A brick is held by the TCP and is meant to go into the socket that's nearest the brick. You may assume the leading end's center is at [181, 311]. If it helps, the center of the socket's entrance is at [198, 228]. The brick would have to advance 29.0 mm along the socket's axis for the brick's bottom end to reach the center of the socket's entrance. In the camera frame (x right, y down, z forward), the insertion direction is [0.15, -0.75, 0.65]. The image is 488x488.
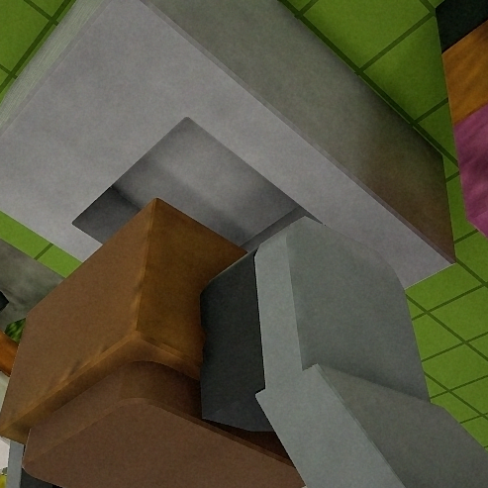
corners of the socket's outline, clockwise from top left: [70, 223], [186, 115], [335, 233], [208, 313]
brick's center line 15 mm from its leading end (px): [171, 408]
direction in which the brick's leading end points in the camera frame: [0.09, -0.78, 0.62]
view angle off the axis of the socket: 45°
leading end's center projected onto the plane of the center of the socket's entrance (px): [209, 175]

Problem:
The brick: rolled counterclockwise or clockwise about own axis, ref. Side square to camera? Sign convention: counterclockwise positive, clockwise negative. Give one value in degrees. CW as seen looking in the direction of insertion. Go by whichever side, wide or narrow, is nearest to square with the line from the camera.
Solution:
-34

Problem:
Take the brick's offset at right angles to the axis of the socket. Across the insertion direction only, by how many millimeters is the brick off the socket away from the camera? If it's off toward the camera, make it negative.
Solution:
-12.3 mm

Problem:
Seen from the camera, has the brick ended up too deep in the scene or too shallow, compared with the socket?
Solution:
Too shallow

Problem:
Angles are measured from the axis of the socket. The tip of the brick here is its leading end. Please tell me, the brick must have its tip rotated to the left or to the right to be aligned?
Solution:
To the right.

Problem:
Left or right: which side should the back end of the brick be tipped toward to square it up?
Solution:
Left

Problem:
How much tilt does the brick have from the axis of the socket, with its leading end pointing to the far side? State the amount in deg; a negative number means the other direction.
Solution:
-2

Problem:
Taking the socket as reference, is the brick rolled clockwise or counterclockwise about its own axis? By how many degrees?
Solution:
1° counterclockwise
